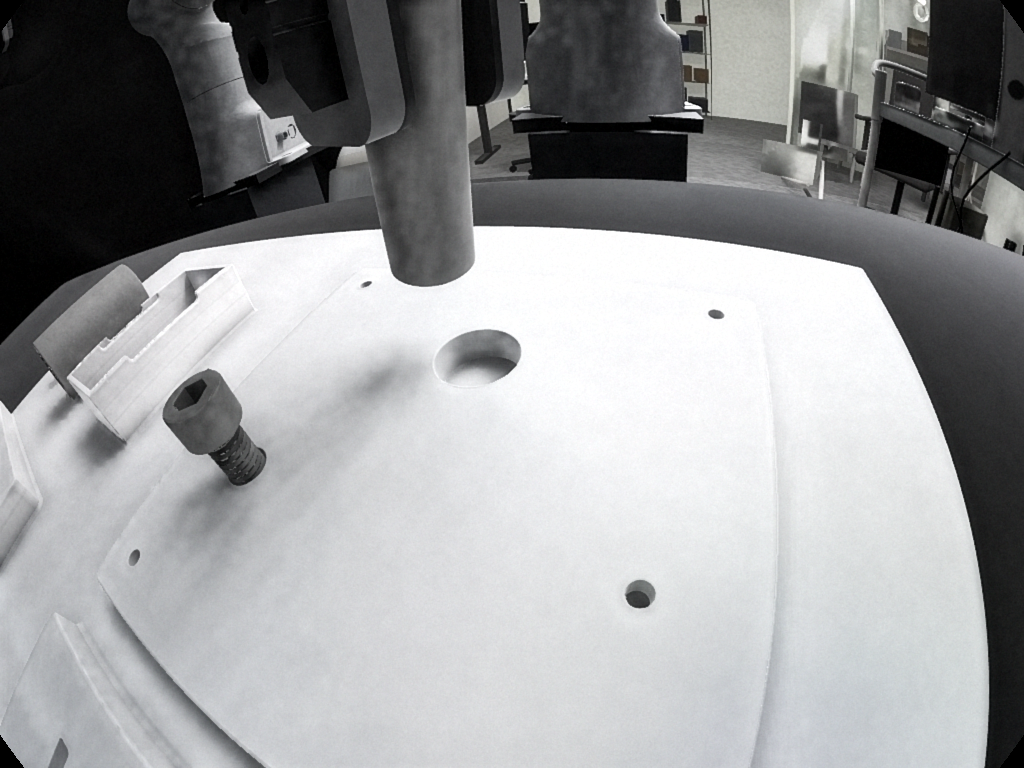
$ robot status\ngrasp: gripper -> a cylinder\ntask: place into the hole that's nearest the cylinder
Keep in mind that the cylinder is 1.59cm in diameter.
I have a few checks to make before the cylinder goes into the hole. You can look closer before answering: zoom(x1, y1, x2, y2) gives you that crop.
zoom(120, 0, 700, 580)
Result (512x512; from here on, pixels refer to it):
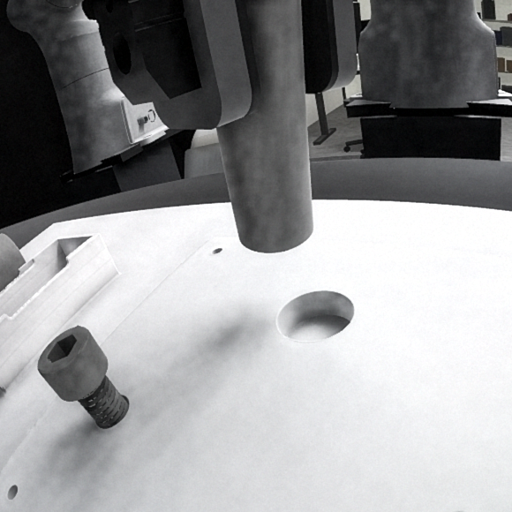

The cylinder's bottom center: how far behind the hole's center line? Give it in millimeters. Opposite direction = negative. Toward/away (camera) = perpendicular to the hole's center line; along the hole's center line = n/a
8

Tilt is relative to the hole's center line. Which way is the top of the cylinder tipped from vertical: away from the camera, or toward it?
toward

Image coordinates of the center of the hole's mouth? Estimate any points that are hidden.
[314, 313]

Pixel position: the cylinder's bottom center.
[276, 231]

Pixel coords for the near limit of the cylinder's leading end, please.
[280, 254]

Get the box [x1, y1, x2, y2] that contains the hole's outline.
[276, 290, 353, 341]

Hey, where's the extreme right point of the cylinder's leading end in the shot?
[313, 225]

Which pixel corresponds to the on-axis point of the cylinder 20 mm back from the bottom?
[264, 144]

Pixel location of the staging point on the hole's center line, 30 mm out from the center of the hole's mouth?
[285, 184]

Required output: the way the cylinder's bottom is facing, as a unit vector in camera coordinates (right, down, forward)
[0.00, 0.63, 0.78]

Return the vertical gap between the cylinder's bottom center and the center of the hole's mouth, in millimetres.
17

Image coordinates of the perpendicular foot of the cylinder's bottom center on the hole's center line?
[298, 244]

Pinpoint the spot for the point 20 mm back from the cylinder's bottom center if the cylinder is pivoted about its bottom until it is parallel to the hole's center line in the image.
[254, 141]

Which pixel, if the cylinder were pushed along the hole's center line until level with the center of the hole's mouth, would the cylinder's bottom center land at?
[293, 297]
